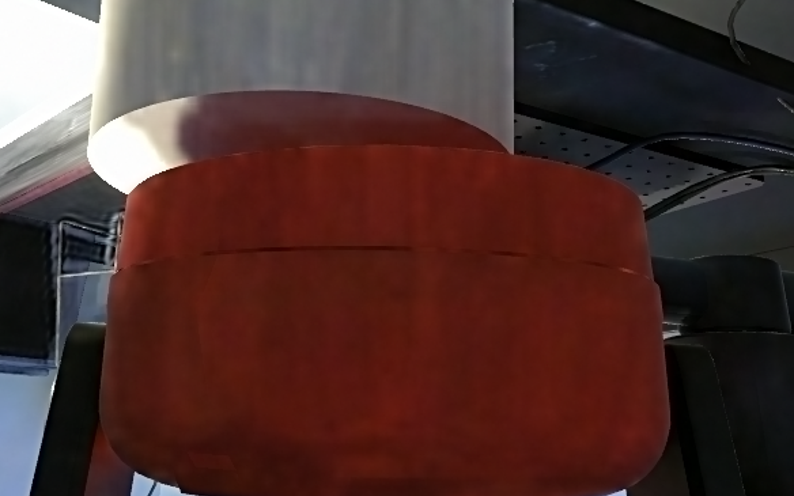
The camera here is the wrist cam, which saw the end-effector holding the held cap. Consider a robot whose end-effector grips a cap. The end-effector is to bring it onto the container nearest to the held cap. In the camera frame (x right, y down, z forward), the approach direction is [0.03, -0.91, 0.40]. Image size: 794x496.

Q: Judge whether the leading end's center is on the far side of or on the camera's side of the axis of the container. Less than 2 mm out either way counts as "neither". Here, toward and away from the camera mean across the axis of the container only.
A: camera's side

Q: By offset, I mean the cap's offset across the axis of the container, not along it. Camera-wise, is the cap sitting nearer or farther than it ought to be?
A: nearer

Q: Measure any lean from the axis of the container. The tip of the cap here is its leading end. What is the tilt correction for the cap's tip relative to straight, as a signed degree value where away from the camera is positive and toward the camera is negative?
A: +4°

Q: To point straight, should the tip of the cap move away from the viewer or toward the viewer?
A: away
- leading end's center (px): (380, 216)
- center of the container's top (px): (302, 179)
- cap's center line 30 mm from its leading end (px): (379, 438)
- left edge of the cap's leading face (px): (134, 211)

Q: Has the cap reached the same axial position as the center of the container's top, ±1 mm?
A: no
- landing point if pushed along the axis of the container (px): (380, 169)
